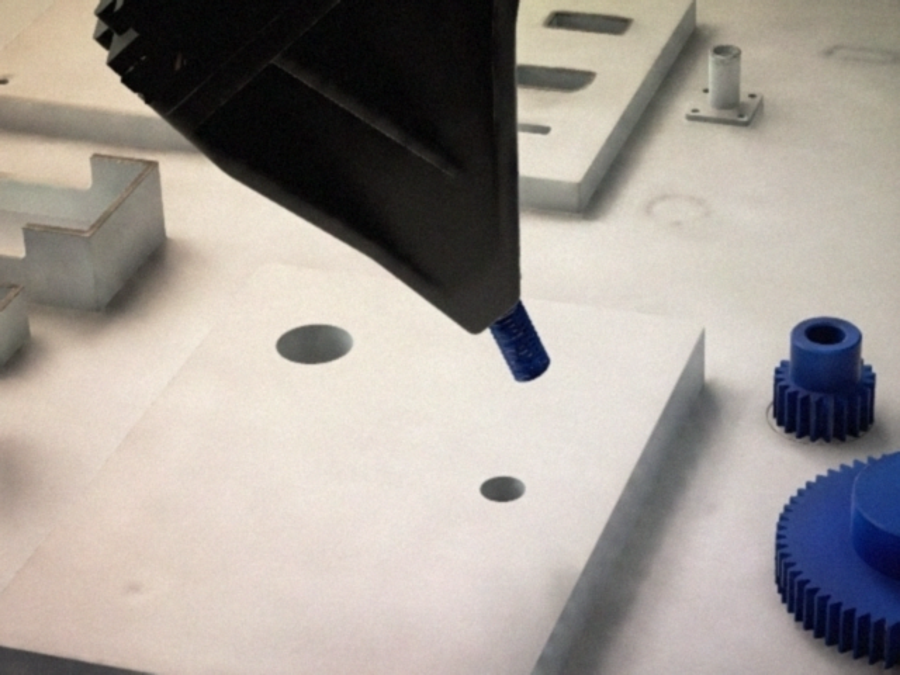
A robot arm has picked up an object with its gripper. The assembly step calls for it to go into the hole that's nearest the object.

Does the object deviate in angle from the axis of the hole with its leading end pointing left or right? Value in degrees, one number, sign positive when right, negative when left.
22

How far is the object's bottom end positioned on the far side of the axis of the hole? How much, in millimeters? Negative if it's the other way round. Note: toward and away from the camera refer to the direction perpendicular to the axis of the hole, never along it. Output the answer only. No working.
-0.6

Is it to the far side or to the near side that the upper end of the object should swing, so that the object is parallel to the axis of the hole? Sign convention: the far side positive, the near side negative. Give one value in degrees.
0

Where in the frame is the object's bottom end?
(532, 369)

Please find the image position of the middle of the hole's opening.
(503, 488)

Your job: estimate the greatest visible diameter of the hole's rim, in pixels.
45 px

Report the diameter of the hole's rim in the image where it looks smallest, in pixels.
25 px

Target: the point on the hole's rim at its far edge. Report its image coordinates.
(502, 476)

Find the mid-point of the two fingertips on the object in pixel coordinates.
(499, 294)

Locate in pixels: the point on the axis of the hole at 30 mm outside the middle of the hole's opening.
(498, 361)

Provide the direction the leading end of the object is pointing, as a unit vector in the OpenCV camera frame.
[0.40, 0.78, 0.48]

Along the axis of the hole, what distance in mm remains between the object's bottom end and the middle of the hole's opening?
28.2 mm

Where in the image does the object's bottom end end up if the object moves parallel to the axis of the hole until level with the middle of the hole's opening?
(535, 489)

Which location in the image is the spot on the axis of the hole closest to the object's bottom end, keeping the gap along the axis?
(498, 369)
